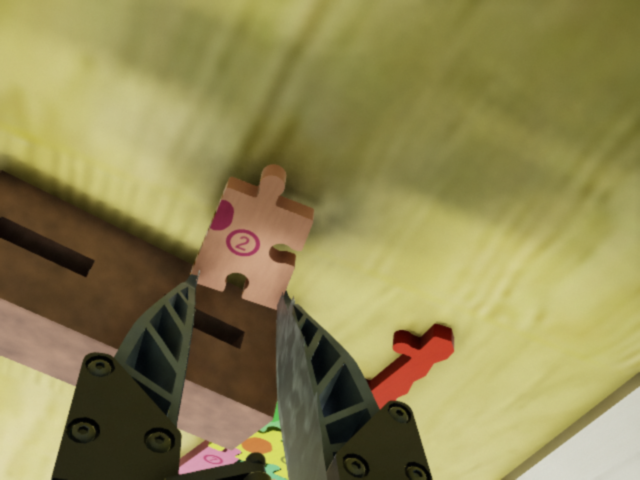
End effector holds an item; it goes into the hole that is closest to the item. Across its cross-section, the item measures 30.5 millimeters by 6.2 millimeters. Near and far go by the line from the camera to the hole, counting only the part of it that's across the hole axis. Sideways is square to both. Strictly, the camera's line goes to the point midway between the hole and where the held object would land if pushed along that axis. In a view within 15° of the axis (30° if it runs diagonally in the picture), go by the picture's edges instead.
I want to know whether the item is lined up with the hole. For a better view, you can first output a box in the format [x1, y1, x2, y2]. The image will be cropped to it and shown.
[120, 150, 370, 400]
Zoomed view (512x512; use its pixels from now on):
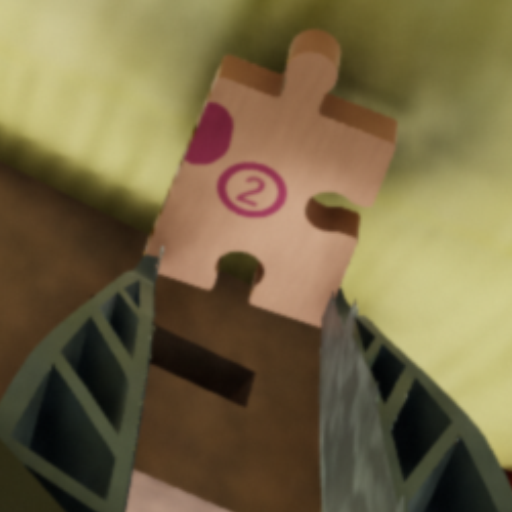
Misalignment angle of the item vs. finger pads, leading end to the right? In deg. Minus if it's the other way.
-4
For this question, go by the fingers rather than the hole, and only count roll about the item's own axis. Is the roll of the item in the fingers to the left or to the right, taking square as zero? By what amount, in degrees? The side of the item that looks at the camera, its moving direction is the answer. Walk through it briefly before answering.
Across its leading end, its midline runs from (143,254) to (324,315)
Square in the fingers, that would run from (141,261) to (324,308)
So it's rolled about 6° to the left
So: left, 6°
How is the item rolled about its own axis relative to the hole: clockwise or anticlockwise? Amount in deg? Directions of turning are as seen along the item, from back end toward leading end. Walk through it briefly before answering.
Across its leading end, its midline runs from (143,254) to (324,315)
Matched to the hole, that would run from (143,253) to (323,317)
So it's rolled about 1° anticlockwise
So: anticlockwise, 1°
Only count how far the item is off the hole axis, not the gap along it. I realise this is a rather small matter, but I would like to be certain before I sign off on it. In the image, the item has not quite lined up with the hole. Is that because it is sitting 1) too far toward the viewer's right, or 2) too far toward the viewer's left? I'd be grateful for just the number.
1
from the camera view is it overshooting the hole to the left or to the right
to the right
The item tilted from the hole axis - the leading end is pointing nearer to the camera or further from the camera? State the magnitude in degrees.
nearer, 7°
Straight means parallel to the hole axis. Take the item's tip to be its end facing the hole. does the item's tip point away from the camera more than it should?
no
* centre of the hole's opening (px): (169,351)
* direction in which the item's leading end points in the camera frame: [-0.39, 0.72, 0.57]
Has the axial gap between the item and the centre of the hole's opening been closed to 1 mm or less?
no
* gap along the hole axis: 24.1 mm
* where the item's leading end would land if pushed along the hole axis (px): (173,353)
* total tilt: 14°
